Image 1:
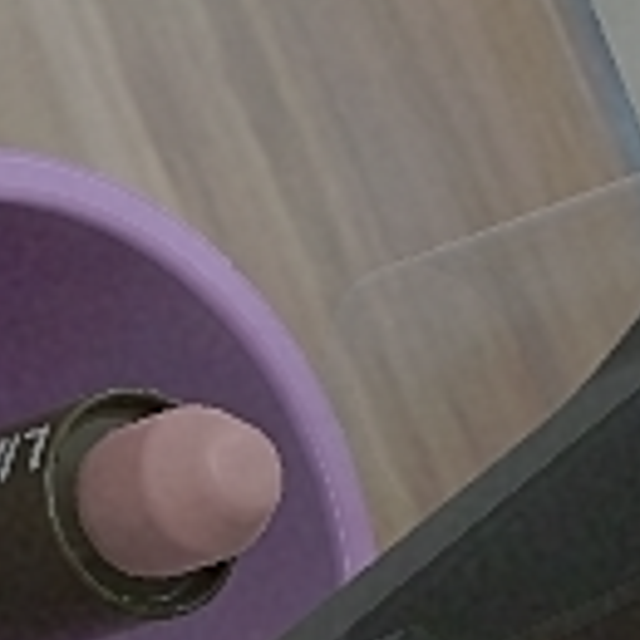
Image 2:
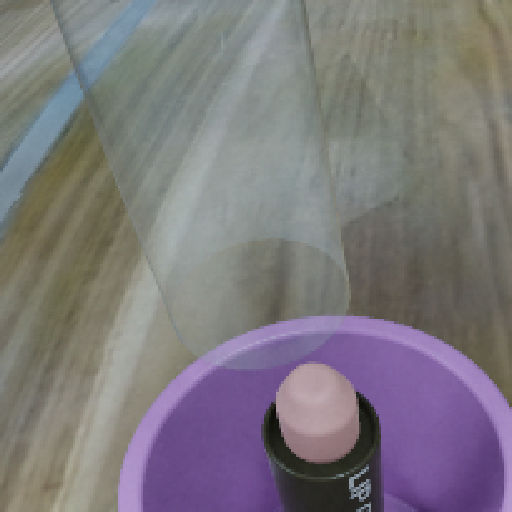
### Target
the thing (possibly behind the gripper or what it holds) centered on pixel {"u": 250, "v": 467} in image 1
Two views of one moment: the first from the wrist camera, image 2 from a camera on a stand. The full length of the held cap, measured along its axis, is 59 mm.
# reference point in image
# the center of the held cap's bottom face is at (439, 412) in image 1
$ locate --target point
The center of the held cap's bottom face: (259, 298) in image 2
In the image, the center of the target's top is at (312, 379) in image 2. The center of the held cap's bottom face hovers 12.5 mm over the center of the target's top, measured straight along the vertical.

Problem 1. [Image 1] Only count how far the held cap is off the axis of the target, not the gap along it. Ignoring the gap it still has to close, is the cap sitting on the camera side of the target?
No
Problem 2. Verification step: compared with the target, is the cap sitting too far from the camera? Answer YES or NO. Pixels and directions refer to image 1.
YES
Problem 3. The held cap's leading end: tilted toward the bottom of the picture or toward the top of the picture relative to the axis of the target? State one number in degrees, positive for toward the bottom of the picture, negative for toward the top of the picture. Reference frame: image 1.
1
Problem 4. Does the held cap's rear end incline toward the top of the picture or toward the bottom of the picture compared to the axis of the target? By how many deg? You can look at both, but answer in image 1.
Up, 1 degree
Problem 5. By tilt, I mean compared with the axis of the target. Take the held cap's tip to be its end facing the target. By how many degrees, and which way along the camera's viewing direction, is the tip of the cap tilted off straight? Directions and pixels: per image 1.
2° toward the camera
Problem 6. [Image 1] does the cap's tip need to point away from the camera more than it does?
yes
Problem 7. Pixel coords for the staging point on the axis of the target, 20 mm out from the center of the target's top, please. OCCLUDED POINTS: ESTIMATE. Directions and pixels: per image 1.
(475, 395)
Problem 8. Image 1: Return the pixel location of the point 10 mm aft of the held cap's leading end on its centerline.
(558, 372)
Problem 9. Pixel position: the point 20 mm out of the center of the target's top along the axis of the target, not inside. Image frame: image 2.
(289, 249)
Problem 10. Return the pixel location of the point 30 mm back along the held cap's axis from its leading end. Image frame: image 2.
(186, 38)
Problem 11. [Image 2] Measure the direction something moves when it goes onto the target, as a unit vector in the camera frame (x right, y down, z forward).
[0.09, 0.62, 0.78]
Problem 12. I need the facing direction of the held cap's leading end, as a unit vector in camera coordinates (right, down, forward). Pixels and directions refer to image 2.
[0.13, 0.61, 0.78]
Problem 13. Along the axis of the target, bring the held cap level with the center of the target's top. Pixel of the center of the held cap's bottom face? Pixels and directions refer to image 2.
(276, 373)
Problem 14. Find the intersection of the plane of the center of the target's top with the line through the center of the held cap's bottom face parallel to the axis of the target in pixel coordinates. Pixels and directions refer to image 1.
(302, 455)
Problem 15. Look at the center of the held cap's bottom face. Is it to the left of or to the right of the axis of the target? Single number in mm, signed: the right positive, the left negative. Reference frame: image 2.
-4
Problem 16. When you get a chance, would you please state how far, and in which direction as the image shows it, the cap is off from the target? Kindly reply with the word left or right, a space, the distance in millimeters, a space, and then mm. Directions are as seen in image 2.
left 4 mm
